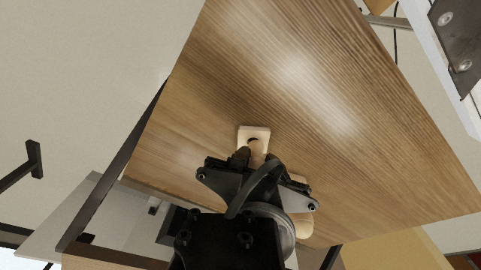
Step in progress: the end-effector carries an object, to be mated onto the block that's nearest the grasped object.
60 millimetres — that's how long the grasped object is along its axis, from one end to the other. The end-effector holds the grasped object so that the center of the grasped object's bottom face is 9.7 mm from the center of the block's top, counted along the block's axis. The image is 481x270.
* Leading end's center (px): (255, 148)
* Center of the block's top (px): (252, 142)
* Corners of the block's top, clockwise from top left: (237, 129), (270, 131), (266, 153), (237, 151)
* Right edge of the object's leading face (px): (264, 147)
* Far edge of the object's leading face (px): (255, 156)
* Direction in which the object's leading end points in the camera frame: [0.09, -0.27, 0.96]
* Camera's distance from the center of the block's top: 23.0 cm
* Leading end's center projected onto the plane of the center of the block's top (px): (255, 143)
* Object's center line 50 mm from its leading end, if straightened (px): (256, 177)
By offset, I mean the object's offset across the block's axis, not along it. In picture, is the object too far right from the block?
Yes
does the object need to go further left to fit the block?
yes
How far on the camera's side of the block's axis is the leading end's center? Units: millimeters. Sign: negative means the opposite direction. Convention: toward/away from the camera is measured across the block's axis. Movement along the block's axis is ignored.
-2.1
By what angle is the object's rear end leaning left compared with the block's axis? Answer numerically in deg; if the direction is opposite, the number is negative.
1
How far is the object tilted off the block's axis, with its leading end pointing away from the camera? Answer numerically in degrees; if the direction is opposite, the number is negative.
24
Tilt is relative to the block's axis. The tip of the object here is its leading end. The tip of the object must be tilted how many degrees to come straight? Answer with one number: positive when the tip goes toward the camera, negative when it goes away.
+24°
